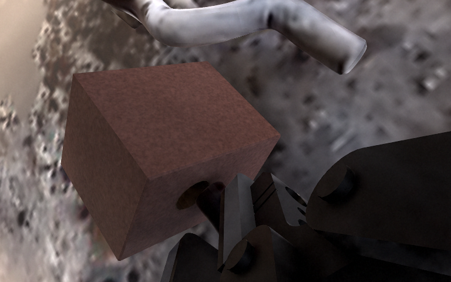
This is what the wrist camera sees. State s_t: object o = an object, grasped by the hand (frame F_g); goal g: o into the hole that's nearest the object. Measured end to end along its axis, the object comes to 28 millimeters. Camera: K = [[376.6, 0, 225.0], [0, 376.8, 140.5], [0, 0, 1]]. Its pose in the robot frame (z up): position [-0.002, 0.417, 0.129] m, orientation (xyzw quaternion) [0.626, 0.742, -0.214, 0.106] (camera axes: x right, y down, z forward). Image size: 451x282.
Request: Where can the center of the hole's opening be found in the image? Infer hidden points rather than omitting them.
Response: [192, 195]
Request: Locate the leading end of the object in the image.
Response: [209, 192]
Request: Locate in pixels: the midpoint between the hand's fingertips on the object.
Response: [235, 245]
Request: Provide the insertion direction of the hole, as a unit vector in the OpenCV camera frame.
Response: [-0.60, -0.67, 0.43]
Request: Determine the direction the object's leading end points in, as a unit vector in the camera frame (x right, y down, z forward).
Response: [-0.59, -0.69, 0.42]
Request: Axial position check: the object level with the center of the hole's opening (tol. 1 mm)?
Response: yes
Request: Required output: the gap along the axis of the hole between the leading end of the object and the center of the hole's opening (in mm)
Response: 1
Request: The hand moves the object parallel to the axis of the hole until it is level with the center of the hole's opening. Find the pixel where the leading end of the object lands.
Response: [207, 191]
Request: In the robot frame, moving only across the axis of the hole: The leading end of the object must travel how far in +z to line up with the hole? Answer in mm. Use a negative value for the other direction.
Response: 6
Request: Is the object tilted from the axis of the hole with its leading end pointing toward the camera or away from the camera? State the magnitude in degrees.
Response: 1° toward
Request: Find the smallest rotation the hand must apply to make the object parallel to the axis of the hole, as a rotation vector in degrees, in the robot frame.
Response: [0, 0, 1]
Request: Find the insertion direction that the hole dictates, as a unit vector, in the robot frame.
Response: [-0.59, -0.81, 0.00]
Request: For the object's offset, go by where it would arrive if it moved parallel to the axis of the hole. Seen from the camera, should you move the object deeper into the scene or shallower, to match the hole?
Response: Shallower
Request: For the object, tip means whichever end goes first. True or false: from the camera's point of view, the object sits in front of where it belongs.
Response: False
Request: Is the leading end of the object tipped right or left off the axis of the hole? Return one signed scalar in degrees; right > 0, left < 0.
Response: 1
